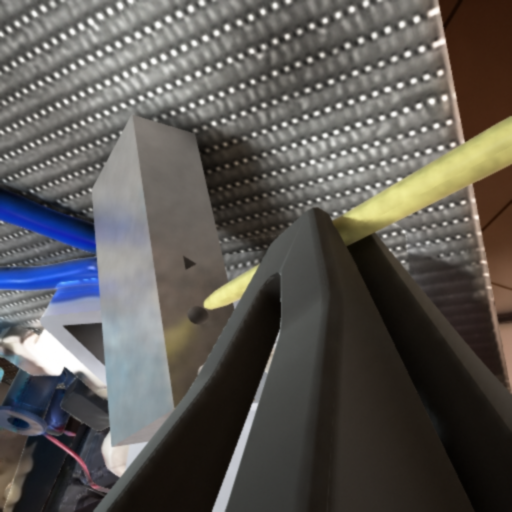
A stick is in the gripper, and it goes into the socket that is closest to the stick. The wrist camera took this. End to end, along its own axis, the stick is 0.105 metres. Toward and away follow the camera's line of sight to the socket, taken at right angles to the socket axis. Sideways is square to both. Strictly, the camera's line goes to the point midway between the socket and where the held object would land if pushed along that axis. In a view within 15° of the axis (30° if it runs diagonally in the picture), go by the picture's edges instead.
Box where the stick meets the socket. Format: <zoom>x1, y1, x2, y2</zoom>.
<zoom>170, 230, 270, 330</zoom>
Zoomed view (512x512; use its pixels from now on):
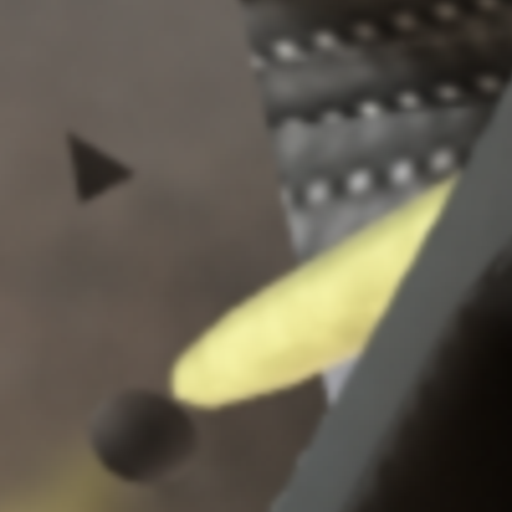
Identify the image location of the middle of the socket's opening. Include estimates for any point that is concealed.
(144, 436)
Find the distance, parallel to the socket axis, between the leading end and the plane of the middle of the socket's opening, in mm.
4.8 mm
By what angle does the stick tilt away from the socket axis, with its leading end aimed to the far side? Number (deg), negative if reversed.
+12.5
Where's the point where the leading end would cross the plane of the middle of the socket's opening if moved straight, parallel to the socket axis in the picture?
(143, 425)
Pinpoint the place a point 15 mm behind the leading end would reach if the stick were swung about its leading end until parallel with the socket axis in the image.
(327, 265)
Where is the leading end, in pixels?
(184, 389)
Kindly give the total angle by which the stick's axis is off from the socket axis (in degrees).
13.7
